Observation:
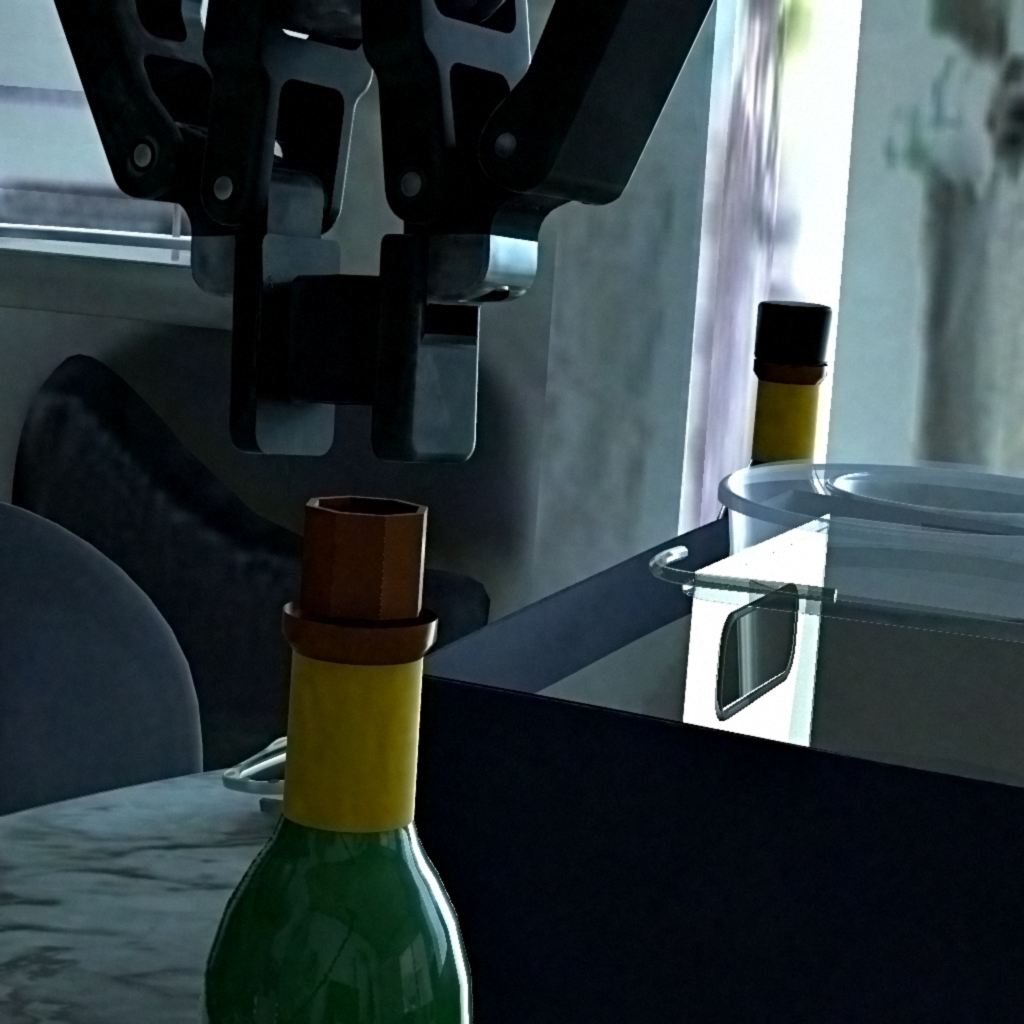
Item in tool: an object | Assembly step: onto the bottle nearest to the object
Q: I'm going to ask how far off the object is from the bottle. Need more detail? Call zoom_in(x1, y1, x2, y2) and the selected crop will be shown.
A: zoom_in(200, 190, 540, 530)
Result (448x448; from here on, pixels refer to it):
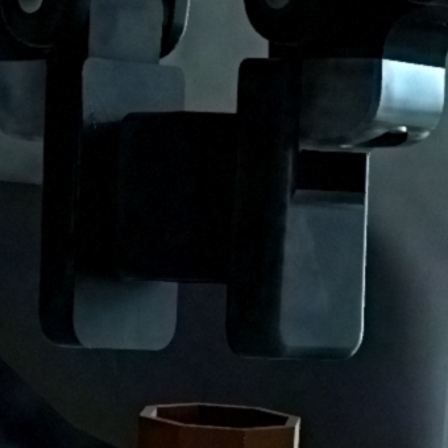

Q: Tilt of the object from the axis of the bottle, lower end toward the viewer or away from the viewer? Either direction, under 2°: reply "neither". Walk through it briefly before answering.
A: If it were straight, the object would be seen about 83° from end-on
It's seen about 91° from end-on
Its top leans 91 - 83 = 8° away from the viewer, so its lower end points toward the viewer
=> Toward

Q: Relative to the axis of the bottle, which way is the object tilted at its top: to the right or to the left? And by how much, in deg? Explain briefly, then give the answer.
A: Lower end at (213,283)
20 mm back along its center line: (219,129)
If it were straight, that would be at (222,129)
The difference has a component of 3.0 px to the left
At about 7.74 px/mm, that's 3.0 / 7.74 = 0.4 mm
Its top leans asin(0.4 / 20) = 1° that way, so its lower end points to the right
=> Left, 1°
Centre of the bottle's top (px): (219,416)
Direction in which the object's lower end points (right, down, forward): [-0.04, 1.00, 0.02]
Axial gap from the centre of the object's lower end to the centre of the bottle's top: 17.8 mm
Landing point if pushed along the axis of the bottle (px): (205,418)
